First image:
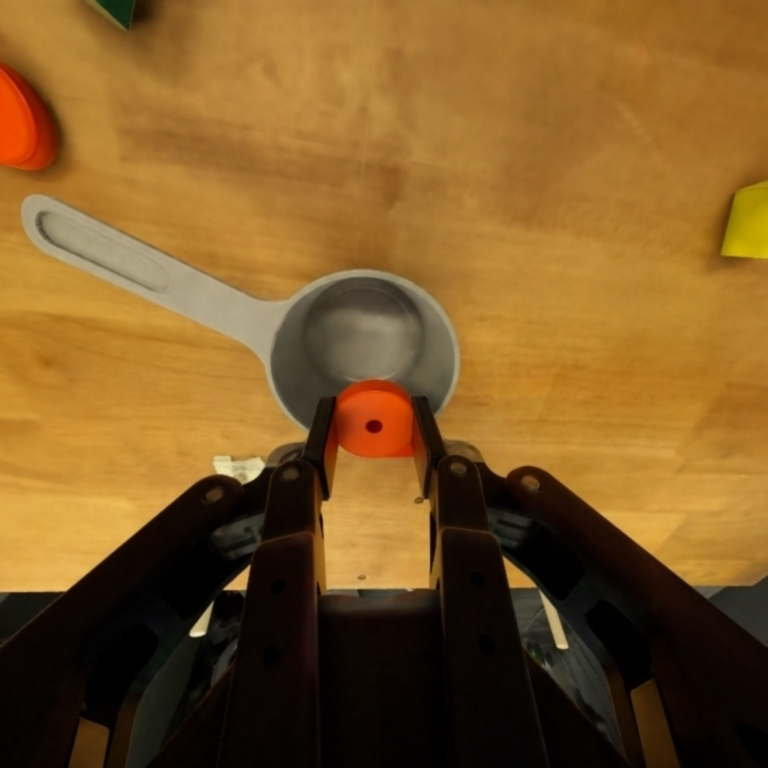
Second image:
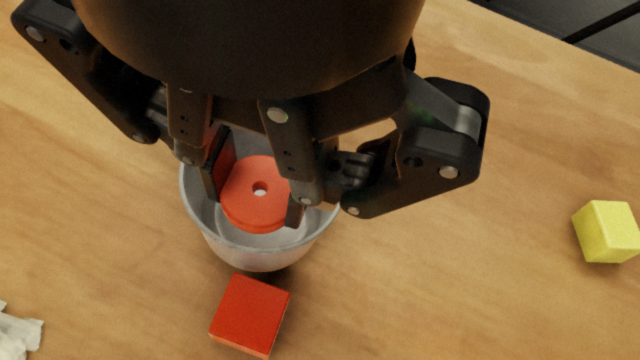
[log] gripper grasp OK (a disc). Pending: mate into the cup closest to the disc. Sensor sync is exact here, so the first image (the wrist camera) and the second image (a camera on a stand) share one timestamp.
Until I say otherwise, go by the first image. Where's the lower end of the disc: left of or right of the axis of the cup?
Right
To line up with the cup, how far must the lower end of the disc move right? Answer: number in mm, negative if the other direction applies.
-3
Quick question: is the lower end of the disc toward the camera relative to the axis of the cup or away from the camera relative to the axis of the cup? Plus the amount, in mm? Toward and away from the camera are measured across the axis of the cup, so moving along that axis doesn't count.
Away, 17 mm
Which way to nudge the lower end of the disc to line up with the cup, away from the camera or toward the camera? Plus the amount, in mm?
Toward, 17 mm
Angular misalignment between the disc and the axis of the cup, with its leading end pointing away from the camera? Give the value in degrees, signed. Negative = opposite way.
-4
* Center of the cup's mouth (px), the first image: [365, 374]
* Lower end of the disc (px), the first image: [374, 413]
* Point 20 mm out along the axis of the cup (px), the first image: [365, 396]
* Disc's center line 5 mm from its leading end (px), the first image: [374, 420]
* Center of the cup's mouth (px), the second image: [264, 173]
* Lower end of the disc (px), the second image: [260, 197]
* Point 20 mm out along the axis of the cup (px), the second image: [266, 152]
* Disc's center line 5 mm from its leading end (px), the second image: [260, 193]
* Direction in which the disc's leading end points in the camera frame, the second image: [-0.11, 0.42, 0.90]
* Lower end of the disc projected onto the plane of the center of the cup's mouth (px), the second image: [259, 203]
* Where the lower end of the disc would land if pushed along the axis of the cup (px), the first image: [374, 406]
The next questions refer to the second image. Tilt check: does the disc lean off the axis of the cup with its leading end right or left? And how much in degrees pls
Right, 2°
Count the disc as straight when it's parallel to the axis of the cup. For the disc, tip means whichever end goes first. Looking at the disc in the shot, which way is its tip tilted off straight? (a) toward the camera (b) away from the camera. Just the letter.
b
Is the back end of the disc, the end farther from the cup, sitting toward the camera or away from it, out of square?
Toward the camera
